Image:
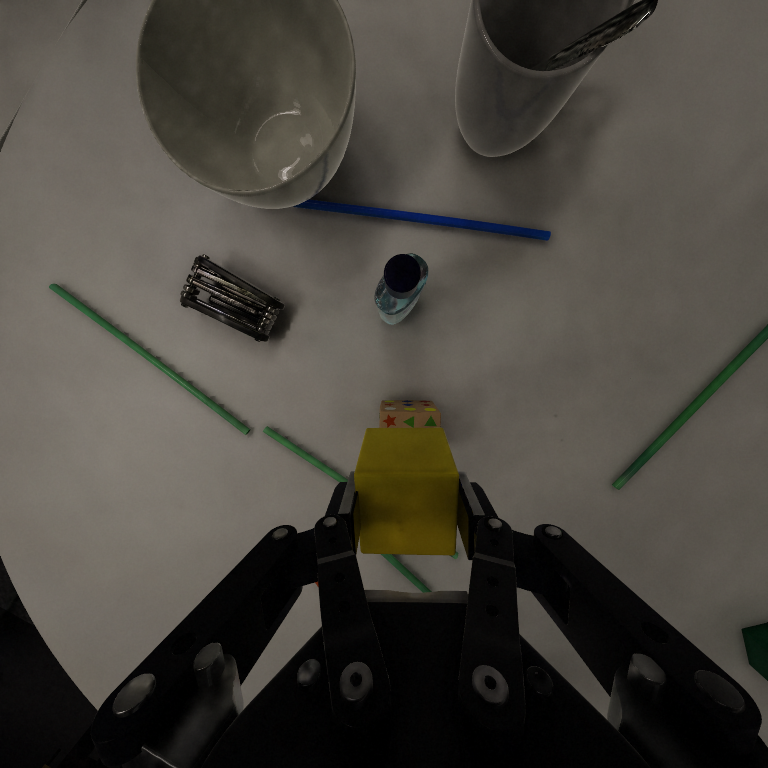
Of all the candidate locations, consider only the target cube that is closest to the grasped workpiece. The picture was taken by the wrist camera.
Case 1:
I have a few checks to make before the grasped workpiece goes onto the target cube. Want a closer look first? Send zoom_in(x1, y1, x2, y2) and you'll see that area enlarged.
zoom_in(310, 390, 490, 570)
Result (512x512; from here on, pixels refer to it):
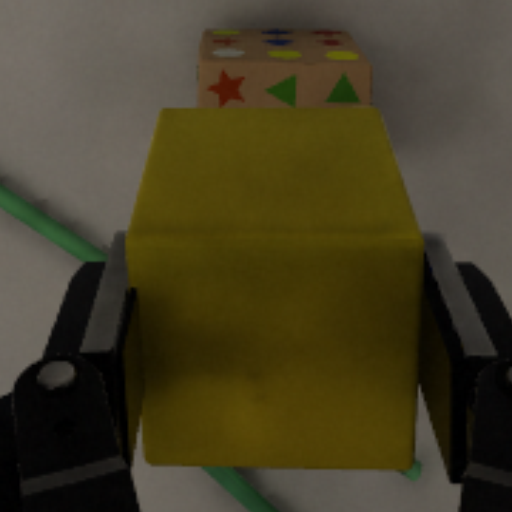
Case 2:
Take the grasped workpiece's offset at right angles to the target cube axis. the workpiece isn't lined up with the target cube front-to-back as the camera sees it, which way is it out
forward, toward the camera
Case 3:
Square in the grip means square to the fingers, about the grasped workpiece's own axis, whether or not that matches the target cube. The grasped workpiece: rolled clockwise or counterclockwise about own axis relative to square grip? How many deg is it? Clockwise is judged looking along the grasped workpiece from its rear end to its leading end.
0°
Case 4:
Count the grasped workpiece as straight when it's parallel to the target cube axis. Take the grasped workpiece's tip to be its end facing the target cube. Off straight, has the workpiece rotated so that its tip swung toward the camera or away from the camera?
Toward the camera
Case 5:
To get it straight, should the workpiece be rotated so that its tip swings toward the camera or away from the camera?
Away from the camera
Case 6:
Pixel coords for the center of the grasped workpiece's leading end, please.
(270, 200)
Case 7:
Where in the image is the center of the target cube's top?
(282, 146)
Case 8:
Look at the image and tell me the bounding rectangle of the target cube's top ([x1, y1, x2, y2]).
[194, 59, 374, 232]
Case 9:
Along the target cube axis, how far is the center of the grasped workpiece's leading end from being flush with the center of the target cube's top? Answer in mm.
Unclear at this size: about 53 to 79 mm. A closer look would settle it.
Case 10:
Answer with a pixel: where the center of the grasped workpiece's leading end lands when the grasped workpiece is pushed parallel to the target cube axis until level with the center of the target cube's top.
(263, 120)
